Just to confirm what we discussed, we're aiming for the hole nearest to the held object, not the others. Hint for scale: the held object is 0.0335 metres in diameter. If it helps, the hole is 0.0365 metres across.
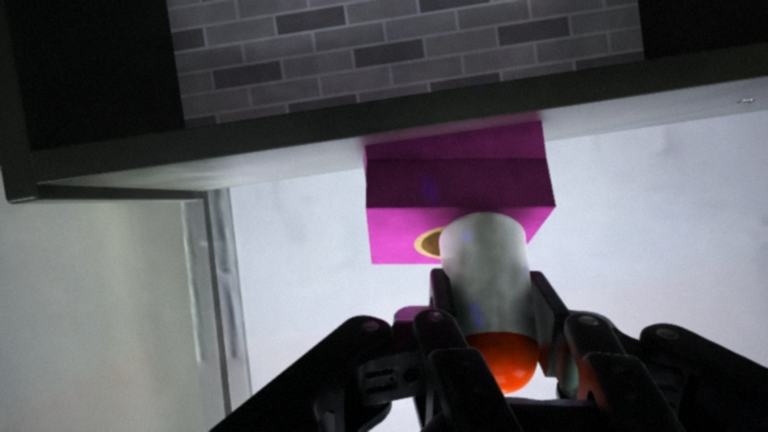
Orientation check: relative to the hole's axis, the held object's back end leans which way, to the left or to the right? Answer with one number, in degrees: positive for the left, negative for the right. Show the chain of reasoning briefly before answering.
Leading end at (480, 234)
50 mm back along its center line: (494, 358)
If it were straight, that would be at (495, 365)
The difference has a component of 0.6 px to the left
At about 3.0 px/mm, that's 0.6 / 3.0 = 0.2 mm
Its back end leans asin(0.2 / 50) = 0° that way
Answer: 0

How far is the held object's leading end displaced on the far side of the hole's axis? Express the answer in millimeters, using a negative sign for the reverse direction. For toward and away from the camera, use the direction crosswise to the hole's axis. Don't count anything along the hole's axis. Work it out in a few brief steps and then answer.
Leading end at (480, 234), hole at (460, 243)
Gap along the axis ≈ 6.6 mm
Pushed straight in, it lands at (479, 219)
Its miss has a component of 22.4 px nearer to the camera
Scale that way ≈ 0.92 px/mm
Offset = 22.4 / 0.92 = 24.3 mm
Answer: -24.3

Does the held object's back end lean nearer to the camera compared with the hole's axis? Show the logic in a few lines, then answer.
If it were straight, the held object would be seen about 67° from end-on
It's seen about 56° from end-on
Its back end leans 67 - 56 = 11° nearer to the camera, so its leading end points further from the camera
Answer: yes

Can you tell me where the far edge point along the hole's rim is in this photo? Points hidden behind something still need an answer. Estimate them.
(462, 257)

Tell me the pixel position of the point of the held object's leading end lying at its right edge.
(522, 230)

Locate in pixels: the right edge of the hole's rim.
(501, 240)

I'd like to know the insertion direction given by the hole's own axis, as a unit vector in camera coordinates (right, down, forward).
[0.00, -0.90, 0.44]
